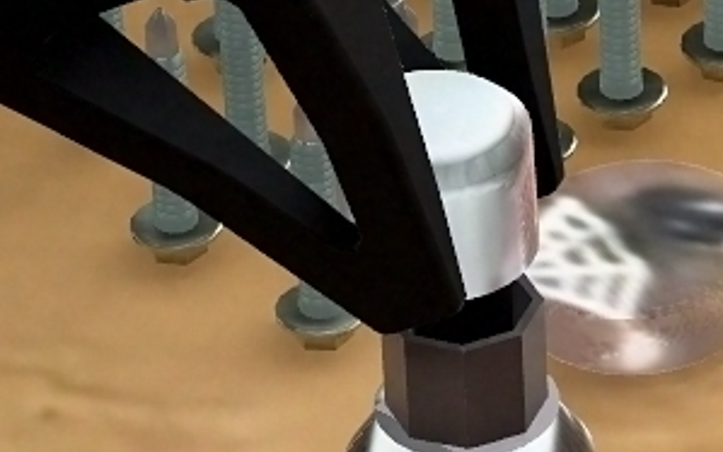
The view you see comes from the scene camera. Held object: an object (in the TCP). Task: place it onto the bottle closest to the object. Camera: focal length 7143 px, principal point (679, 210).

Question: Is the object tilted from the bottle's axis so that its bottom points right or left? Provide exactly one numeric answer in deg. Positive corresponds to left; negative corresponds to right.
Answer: 0

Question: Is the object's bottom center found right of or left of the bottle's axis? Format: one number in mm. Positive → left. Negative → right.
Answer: 3

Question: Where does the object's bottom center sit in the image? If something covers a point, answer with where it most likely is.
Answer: (437, 244)

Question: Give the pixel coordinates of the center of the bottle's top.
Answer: (461, 302)

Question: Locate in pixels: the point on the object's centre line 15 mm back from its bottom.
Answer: (433, 151)

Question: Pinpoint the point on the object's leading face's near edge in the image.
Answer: (440, 305)

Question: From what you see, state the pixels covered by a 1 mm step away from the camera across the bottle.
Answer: 4.5

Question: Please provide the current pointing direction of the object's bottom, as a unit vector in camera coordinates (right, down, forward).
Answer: [0.02, 0.81, 0.59]

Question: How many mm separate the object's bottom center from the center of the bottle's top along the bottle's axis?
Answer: 10 mm

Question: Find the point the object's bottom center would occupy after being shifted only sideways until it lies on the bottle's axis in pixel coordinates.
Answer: (458, 242)

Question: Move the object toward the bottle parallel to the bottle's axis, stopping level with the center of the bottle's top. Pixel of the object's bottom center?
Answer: (440, 304)

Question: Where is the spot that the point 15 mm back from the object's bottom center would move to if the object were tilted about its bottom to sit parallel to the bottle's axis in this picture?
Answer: (432, 151)

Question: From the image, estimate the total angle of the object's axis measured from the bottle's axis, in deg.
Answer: 0
